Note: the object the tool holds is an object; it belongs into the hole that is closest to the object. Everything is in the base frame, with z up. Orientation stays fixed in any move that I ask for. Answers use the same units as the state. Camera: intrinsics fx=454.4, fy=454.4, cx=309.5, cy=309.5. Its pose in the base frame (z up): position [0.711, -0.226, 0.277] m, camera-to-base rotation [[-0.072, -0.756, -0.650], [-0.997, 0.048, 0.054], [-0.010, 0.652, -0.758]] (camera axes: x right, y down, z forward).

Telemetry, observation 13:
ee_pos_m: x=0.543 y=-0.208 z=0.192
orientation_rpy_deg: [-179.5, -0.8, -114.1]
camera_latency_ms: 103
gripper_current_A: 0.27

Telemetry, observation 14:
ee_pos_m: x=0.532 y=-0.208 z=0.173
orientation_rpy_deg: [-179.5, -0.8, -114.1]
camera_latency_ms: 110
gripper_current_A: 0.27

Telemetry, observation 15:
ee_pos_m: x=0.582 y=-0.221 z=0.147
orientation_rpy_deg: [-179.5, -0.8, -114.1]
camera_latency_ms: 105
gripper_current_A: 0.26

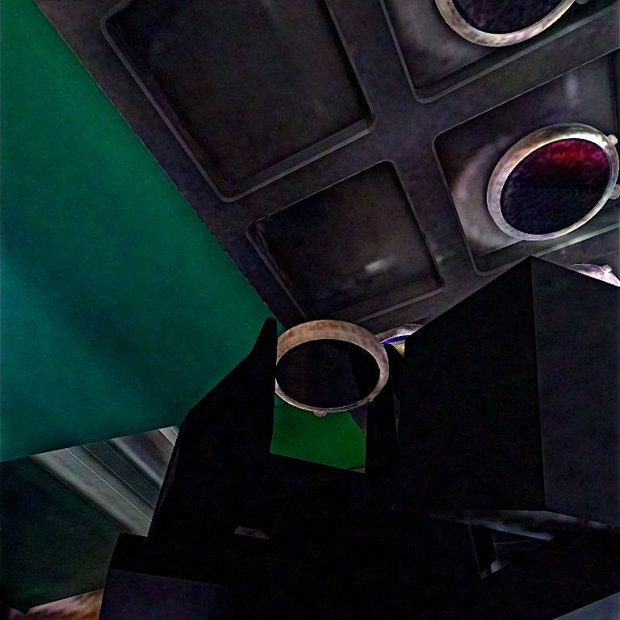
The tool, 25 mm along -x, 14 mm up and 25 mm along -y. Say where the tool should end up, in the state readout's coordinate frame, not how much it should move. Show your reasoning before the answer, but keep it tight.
Now at x=0.582 y=-0.221 z=0.147
Move by x=-0.025 y=-0.025 z=0.014
x: 0.582 - 0.025 = 0.557
y: -0.221 - 0.025 = -0.246
z: 0.147 + 0.014 = 0.161
Answer: x=0.557 y=-0.246 z=0.161

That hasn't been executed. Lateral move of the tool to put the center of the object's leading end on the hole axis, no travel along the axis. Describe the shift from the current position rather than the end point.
x=0.021 y=-0.011 z=0.000
